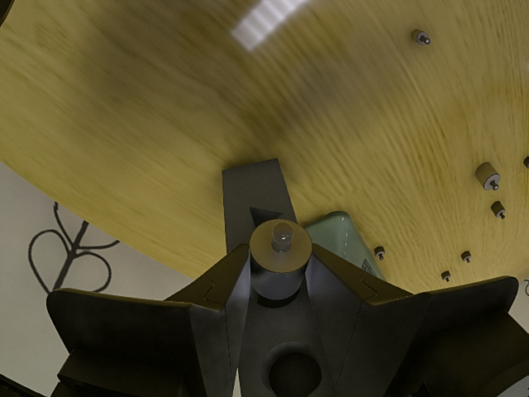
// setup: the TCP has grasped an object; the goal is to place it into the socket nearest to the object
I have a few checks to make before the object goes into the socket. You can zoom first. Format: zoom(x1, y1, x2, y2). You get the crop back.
zoom(200, 190, 350, 340)
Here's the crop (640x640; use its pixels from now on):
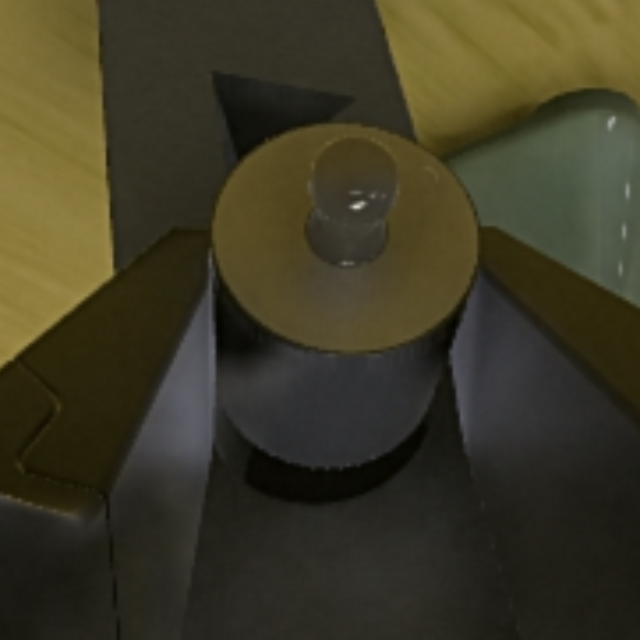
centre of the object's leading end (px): [324, 364]
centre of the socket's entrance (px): [319, 398]
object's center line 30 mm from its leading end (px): [349, 211]
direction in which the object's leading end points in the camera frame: [-0.03, 0.65, 0.76]
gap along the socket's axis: 0.008 m
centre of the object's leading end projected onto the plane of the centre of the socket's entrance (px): [333, 397]
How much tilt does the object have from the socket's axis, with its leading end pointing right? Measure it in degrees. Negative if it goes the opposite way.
-10
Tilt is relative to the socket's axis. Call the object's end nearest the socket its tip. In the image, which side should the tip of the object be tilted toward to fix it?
Right
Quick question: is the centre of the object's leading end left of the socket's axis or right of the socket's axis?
right
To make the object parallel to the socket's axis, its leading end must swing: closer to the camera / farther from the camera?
closer
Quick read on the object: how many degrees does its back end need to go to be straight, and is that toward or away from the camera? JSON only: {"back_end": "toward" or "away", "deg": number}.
{"back_end": "away", "deg": 6}
